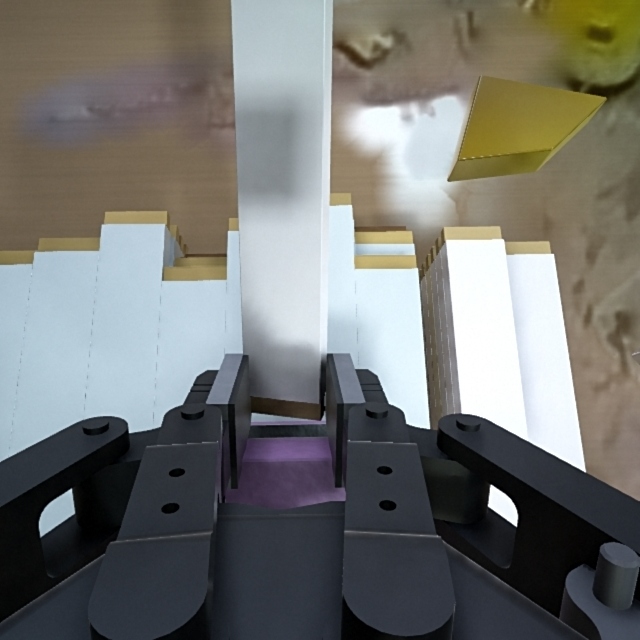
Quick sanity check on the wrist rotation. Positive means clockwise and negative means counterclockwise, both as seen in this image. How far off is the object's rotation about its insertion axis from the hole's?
13.7°
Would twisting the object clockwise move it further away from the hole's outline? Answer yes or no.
Yes
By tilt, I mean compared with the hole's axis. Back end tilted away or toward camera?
toward
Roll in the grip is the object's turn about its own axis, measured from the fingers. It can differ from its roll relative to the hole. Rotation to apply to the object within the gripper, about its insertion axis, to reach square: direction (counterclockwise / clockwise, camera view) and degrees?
counterclockwise, 14.8°
